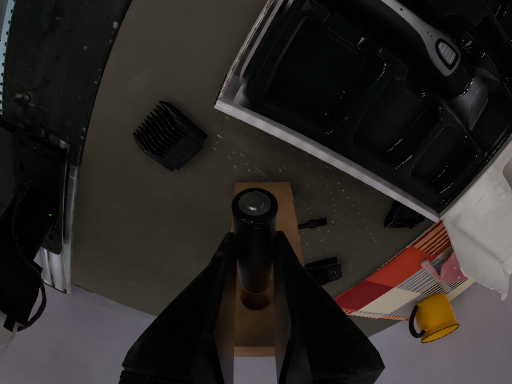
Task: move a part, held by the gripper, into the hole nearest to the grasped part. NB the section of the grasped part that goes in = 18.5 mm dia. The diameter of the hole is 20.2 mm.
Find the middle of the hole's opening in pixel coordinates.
[256, 296]
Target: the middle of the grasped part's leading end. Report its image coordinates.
[255, 280]
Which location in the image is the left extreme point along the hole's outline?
[240, 296]
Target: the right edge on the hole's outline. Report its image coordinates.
[271, 295]
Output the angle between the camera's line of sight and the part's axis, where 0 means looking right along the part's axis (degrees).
26
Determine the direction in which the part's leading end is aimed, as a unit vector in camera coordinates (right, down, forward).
[0.01, 0.71, 0.71]
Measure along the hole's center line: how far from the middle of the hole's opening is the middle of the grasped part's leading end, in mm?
17.6 mm
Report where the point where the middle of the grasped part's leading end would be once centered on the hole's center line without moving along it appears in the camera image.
[255, 282]
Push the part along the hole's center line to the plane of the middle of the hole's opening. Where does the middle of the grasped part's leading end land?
[255, 293]
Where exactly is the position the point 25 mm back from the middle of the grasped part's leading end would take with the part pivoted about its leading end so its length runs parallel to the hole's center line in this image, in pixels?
[255, 255]
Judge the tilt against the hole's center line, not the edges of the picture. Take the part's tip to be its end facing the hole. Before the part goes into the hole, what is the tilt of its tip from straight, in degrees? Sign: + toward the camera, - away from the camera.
-5°
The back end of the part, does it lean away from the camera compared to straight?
No
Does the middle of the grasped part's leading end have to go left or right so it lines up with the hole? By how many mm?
0.1 mm right
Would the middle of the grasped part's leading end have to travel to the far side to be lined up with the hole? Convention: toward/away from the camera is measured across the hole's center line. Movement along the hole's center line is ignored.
No
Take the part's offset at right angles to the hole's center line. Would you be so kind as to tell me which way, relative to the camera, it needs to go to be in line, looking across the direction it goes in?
Toward the camera
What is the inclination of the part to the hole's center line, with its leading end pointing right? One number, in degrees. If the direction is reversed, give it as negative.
0
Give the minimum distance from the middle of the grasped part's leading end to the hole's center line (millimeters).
1.7
